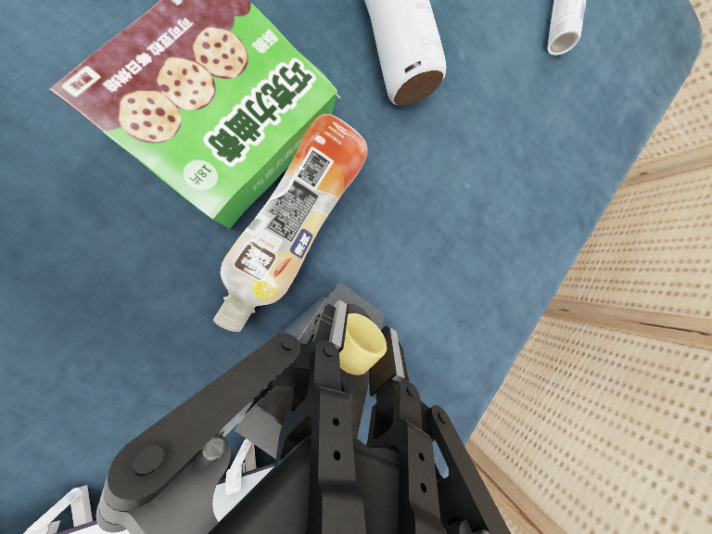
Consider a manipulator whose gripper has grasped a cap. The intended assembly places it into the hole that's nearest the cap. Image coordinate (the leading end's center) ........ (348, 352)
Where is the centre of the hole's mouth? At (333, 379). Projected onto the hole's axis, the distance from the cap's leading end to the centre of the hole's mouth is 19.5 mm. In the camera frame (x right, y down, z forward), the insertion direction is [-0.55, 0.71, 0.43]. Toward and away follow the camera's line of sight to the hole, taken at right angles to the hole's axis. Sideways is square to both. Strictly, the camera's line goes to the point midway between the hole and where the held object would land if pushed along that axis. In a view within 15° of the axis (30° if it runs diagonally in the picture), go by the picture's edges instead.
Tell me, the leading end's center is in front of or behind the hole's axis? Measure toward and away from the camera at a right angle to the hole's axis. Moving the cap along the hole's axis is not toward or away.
behind
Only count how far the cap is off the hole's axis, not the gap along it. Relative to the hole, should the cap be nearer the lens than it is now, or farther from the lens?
Nearer
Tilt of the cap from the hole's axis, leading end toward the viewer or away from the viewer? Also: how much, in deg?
3° toward
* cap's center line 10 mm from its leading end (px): (357, 342)
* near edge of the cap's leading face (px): (335, 365)
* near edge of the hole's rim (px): (317, 395)
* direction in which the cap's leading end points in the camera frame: [-0.55, 0.75, 0.38]
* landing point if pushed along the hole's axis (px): (332, 369)
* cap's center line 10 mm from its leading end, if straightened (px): (357, 343)
